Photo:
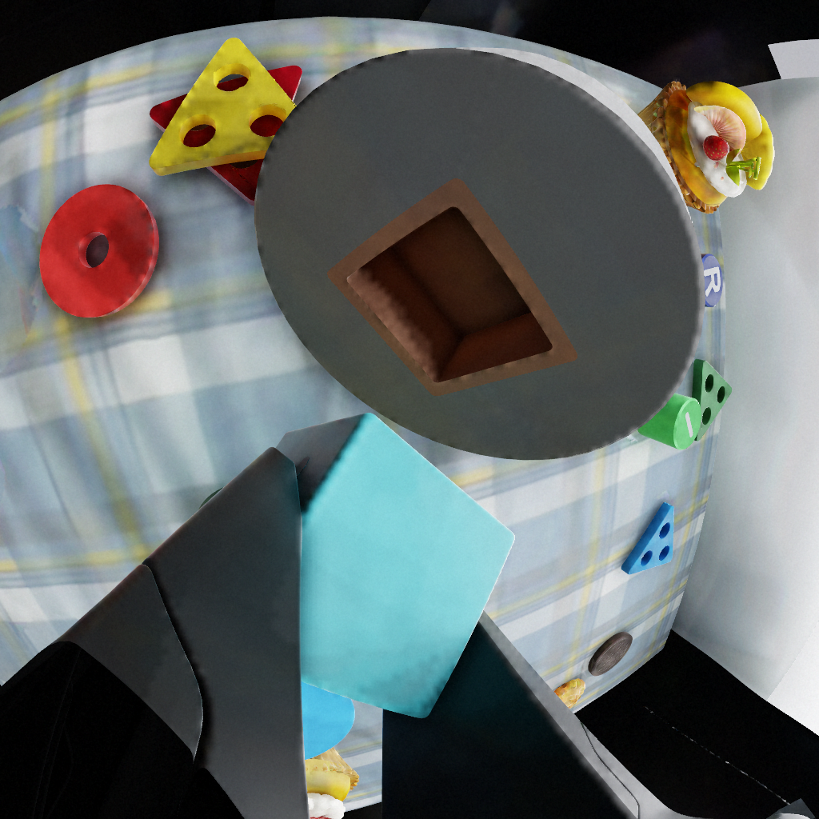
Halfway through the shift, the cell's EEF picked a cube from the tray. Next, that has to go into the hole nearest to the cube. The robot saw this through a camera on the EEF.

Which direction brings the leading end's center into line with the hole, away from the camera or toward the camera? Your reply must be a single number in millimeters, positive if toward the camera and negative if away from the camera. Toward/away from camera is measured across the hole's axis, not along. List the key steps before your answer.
Leading end at [392, 479], hole at [443, 309]
Gap along the axis ≈ 34.1 mm
Pushed straight in, it lands at [469, 341]
Its miss has a component of 14.6 px away from the camera
Scale that way ≈ 3.62 px/mm
Offset = 14.6 / 3.62 = 4.0 mm
So: +4.0
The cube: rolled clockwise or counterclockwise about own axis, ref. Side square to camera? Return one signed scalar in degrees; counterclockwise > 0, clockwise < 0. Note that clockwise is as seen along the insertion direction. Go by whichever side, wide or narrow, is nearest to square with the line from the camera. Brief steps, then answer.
Across its leading end, its midline runs from [318, 420] to [453, 526]
Square to the camera, that would run from [310, 432] to [476, 525]
So it's rolled about 29° clockwise
So: -29
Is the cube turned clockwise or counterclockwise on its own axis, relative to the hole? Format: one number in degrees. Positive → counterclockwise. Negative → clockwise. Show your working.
Across its leading end, its midline runs from [318, 420] to [453, 526]
Matched to the hole, that would run from [321, 420] to [449, 525]
So it's rolled about 3° counterclockwise
So: +3
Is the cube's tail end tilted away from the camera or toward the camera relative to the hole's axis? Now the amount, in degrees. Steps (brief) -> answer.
If it were straight, the cube would be seen about 67° from end-on
It's seen about 74° from end-on
Its tail end leans 74 - 67 = 7° away from the camera, so its leading end points toward the camera
So: Away, 7°
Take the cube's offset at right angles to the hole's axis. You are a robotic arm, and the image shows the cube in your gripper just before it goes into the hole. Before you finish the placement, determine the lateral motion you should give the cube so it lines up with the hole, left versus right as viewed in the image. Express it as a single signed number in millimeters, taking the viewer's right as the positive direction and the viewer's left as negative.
-7.6 mm
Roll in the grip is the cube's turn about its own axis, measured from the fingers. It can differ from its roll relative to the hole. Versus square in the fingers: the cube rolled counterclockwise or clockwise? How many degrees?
Counterclockwise, 2°
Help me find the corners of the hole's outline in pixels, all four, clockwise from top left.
[344, 278], [455, 203], [554, 349], [435, 383]
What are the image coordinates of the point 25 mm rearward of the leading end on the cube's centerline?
[311, 621]
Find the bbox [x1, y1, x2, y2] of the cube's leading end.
[286, 407, 520, 535]
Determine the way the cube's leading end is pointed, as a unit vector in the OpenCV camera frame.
[0.46, -0.77, 0.44]
